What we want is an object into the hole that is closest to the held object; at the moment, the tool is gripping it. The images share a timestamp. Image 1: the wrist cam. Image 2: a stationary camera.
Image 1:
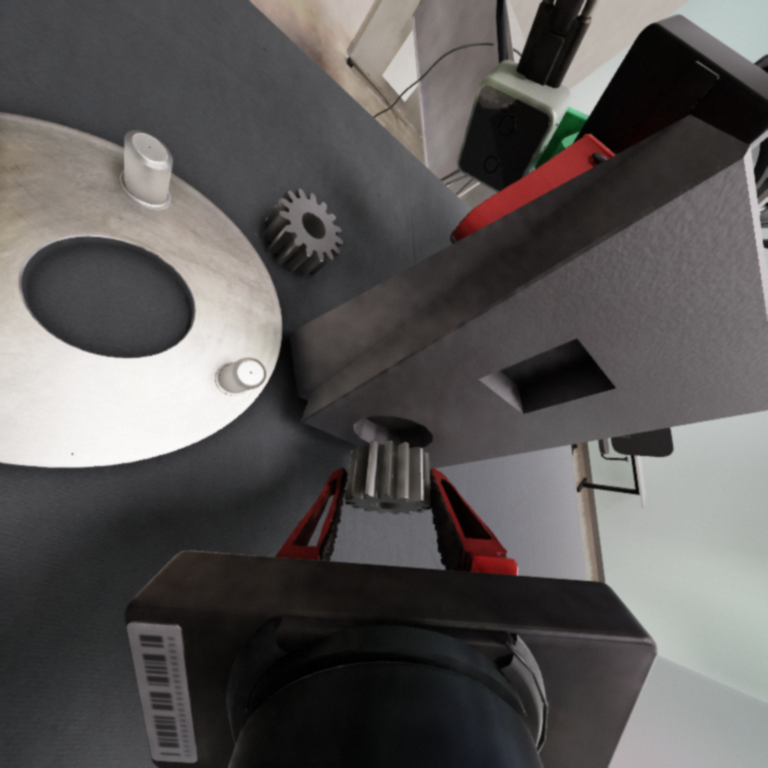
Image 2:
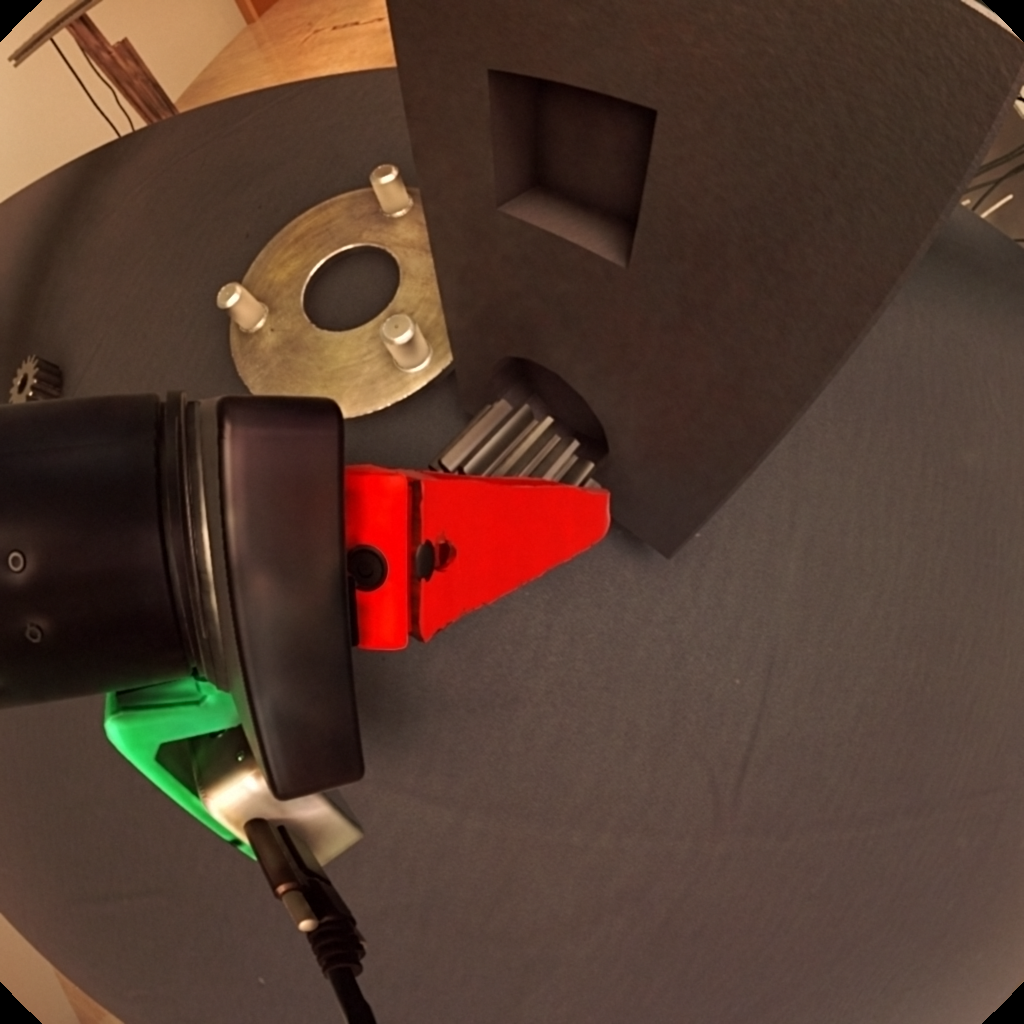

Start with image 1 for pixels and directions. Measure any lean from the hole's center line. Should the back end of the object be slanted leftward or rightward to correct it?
It should be slanted leftward.
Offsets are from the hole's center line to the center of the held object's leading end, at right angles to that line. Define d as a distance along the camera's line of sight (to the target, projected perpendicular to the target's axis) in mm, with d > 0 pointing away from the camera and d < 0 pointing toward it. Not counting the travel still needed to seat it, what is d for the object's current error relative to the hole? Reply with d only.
7.4
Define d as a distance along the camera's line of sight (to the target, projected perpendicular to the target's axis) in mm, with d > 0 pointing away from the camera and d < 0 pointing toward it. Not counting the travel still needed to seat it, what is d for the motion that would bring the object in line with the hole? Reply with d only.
-7.4
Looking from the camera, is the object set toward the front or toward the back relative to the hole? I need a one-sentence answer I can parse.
It is set toward the back.
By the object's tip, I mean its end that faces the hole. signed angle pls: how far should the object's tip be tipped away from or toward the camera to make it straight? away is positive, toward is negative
-2°
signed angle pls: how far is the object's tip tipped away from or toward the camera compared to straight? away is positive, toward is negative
+2°
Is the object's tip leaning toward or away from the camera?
It's leaning away from the camera.
